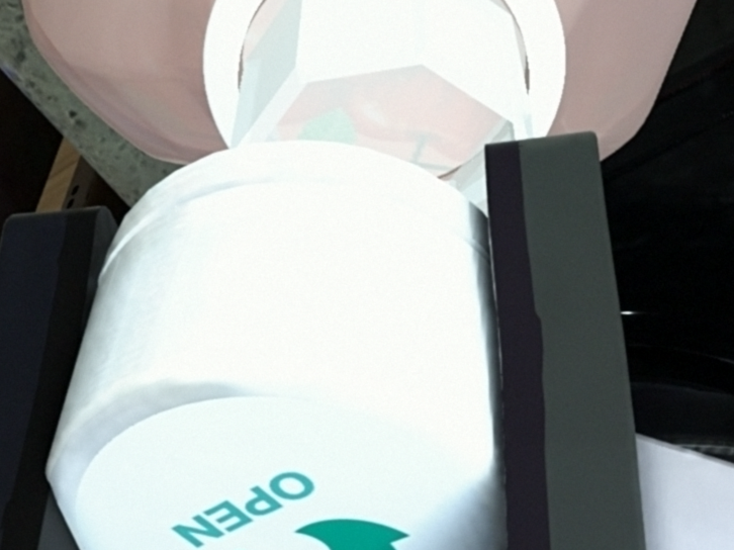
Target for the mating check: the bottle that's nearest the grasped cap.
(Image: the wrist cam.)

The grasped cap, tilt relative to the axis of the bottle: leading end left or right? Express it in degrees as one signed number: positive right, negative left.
1.6

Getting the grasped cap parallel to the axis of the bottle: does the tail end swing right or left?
Right

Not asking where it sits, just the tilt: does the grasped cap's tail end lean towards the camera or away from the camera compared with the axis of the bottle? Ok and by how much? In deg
4.3 degrees away

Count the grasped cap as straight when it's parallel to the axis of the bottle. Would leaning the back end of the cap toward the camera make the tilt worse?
No

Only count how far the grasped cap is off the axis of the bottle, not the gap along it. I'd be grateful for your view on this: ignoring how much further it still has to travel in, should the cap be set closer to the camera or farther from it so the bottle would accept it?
closer

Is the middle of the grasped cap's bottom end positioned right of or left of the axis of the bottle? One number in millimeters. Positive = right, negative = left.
-5

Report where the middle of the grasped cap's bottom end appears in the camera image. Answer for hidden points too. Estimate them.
[314, 309]

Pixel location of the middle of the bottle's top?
[387, 191]

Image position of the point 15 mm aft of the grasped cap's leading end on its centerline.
[298, 460]

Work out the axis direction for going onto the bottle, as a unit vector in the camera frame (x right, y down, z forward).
[0.02, -0.61, 0.79]

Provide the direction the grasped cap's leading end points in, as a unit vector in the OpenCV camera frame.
[0.05, -0.67, 0.74]

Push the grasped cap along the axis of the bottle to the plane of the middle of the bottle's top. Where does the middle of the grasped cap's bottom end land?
[319, 239]
